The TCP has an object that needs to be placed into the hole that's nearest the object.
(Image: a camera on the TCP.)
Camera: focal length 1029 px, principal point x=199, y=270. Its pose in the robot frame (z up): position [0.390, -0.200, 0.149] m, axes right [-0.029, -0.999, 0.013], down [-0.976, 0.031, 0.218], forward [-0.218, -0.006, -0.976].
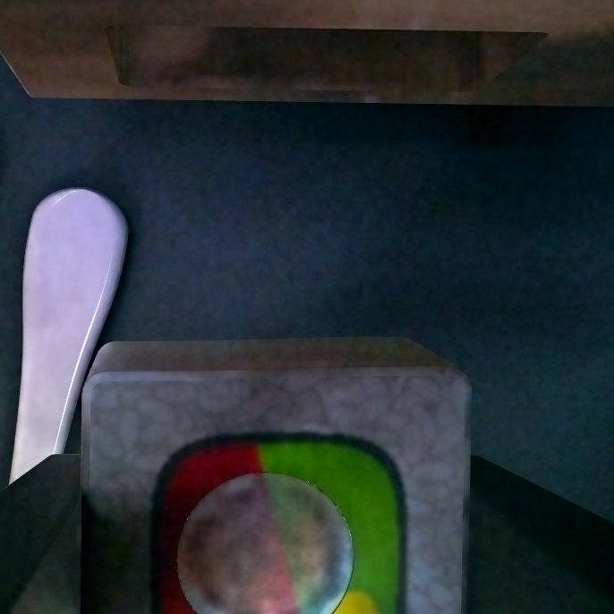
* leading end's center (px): x=267, y=349
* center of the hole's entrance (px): x=312, y=62
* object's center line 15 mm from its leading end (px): x=267, y=491
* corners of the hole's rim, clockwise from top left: x=104, y=24, x=552, y=32, x=476, y=92, x=120, y=86
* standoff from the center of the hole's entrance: 28.3 mm
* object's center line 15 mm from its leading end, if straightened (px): x=266, y=495
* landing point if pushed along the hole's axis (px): x=270, y=81

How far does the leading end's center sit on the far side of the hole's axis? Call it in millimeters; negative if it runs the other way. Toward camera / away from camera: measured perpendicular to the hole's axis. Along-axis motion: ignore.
7.6

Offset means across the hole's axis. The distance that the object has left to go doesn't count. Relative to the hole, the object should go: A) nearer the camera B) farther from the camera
A

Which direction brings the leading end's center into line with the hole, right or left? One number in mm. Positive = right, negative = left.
4.2

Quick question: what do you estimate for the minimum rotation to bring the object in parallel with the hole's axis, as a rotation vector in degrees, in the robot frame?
[0, 7, -1]

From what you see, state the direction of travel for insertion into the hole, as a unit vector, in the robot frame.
[0.96, -0.04, -0.27]

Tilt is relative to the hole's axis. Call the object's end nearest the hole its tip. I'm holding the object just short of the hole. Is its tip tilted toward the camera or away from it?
Toward the camera.

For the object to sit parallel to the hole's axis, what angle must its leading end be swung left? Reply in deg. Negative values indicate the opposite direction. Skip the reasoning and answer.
0

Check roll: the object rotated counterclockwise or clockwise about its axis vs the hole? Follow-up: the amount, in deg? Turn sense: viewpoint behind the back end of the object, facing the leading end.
1 degree clockwise

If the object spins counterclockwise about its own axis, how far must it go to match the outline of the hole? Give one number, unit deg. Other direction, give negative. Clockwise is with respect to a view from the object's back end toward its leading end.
1

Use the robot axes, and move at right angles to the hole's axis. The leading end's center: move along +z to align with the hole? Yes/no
yes
